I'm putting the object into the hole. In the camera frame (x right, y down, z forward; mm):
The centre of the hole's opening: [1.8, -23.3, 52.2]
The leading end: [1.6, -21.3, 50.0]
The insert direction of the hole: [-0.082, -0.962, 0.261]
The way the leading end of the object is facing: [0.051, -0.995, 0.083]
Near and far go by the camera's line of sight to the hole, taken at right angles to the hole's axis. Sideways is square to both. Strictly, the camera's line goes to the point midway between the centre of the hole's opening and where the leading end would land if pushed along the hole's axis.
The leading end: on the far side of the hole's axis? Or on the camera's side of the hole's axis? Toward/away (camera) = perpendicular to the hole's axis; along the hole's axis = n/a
Camera's side

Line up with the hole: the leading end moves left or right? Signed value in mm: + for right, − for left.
0.3

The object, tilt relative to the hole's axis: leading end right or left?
Right

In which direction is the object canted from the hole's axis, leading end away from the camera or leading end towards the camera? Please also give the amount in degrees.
Towards, 10°
